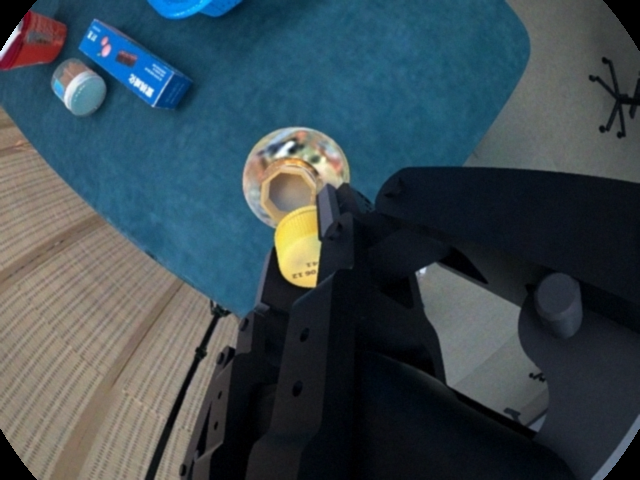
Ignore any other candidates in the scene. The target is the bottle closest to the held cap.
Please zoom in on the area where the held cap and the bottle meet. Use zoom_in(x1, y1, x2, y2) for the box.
zoom_in(190, 160, 390, 360)
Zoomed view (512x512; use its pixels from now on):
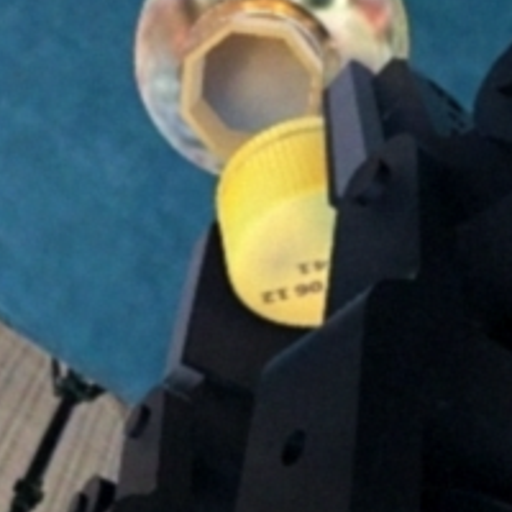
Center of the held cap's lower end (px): [309, 193]
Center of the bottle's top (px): [250, 94]
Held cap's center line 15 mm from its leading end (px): [328, 257]
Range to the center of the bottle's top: 11.2 cm
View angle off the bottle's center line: 14°
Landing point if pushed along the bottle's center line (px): [309, 178]

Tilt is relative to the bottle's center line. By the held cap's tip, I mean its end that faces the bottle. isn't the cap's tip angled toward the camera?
yes

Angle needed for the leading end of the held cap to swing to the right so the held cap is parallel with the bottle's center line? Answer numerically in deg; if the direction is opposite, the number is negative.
16

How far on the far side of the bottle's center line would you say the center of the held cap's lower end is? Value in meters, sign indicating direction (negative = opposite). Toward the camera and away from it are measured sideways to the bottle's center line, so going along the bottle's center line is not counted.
0.012
